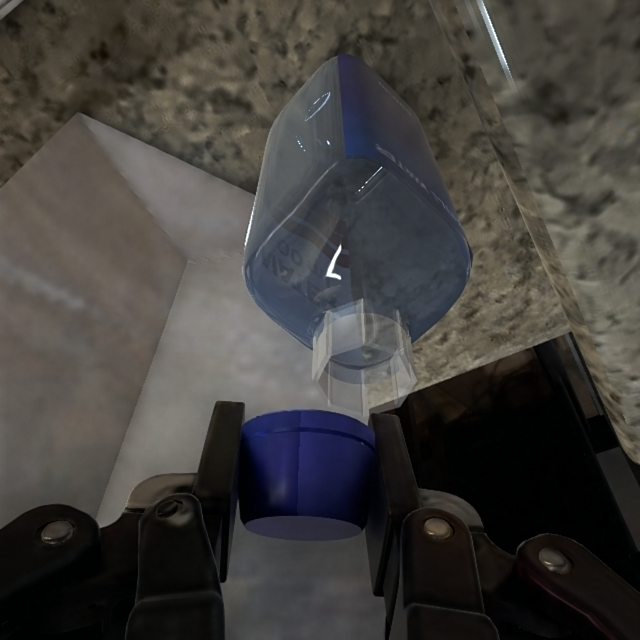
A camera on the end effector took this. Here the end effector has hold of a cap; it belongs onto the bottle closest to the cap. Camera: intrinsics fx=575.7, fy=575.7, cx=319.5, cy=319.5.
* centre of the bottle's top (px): (364, 381)
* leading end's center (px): (307, 433)
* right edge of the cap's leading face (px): (375, 434)
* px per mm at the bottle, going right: 4.0
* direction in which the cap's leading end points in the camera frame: [0.03, -0.85, 0.52]
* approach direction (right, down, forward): [0.02, -0.62, 0.79]
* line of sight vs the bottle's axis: 44 deg
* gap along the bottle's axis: 14.5 mm
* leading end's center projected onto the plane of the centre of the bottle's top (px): (309, 389)
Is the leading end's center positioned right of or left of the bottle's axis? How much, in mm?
left, 13.9 mm
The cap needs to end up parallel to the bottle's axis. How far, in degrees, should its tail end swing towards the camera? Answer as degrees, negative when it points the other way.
+20
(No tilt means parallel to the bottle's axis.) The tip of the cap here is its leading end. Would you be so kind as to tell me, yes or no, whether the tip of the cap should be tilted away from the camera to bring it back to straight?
Yes
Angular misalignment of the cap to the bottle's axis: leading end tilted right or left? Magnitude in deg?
right, 1 deg
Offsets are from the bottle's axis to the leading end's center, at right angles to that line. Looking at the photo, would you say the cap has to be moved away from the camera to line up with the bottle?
No
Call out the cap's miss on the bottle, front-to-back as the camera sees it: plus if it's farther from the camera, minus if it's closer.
+2.7 mm
